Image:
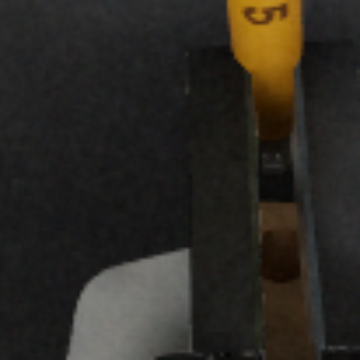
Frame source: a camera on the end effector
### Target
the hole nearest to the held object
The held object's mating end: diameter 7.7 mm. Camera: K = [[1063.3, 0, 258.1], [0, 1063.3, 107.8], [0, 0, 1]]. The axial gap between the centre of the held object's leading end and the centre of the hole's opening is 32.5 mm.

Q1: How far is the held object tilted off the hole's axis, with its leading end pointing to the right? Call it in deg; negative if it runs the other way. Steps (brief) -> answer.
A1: Leading end at [273, 160]
30 mm back along its center line: [264, 20]
If it were straight, that would be at [280, 18]
The difference has a component of 15.7 px to the left
At about 9.42 px/mm, that's 15.7 / 9.42 = 1.7 mm
Its tail end leans asin(1.7 / 30) = 3° that way, so its leading end points to the right
Final answer: 3

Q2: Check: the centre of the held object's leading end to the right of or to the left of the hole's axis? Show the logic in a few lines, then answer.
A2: Leading end at [273, 160], hole at [281, 254]
Gap along the axis ≈ 32.5 mm
Pushed straight in, it lands at [268, 265]
Its miss has a component of 12.6 px to the left
Scale that way ≈ 6.41 px/mm
Offset = 12.6 / 6.41 = 2.0 mm
Final answer: Left

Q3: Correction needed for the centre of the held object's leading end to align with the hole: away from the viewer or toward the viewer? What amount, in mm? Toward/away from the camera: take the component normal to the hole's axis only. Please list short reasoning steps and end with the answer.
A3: Leading end at [273, 160], hole at [281, 254]
Gap along the axis ≈ 32.5 mm
Pushed straight in, it lands at [268, 265]
Its miss has a component of 11.6 px toward the viewer
Scale that way ≈ 5.87 px/mm
Offset = 11.6 / 5.87 = 2.0 mm
Final answer: Away, 2.0 mm
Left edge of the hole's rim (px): [250, 252]
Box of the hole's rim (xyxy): [250, 227, 311, 283]
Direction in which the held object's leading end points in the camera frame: [0.04, 0.54, 0.84]
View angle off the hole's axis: 25°
